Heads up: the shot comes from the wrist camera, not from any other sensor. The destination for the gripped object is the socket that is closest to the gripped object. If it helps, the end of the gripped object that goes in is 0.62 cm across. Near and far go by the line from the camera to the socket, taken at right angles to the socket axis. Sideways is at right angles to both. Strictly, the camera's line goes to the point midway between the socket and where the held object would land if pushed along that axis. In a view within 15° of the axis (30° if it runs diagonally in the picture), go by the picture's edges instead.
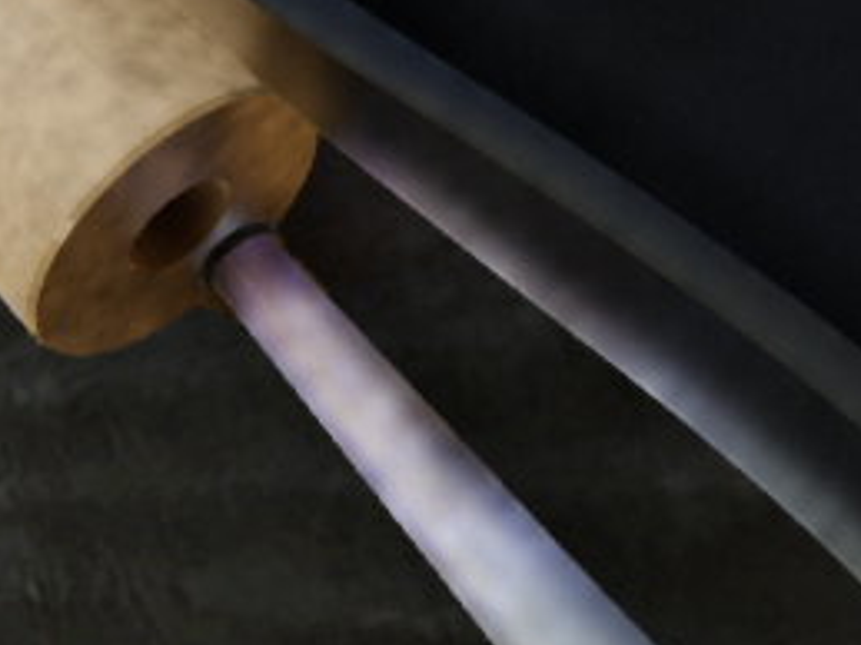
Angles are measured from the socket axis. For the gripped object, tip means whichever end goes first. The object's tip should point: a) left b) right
a
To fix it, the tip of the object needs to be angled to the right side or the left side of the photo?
It needs to be angled to the left side.
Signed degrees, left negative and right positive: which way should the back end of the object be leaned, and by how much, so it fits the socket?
+2°
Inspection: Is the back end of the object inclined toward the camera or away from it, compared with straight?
The back end is inclined 2° away from the camera.
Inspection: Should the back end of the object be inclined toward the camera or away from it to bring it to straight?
The back end should be inclined 2° toward the camera.
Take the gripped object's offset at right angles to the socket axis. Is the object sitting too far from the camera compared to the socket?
Yes
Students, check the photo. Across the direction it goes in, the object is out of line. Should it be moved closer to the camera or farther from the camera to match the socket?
Closer
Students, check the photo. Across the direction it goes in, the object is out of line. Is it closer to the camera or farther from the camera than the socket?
Farther
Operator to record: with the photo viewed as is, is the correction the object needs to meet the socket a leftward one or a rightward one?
Leftward
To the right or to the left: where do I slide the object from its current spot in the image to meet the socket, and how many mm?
To the left, 1.6 mm
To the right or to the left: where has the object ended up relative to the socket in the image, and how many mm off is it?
To the right, 1.6 mm
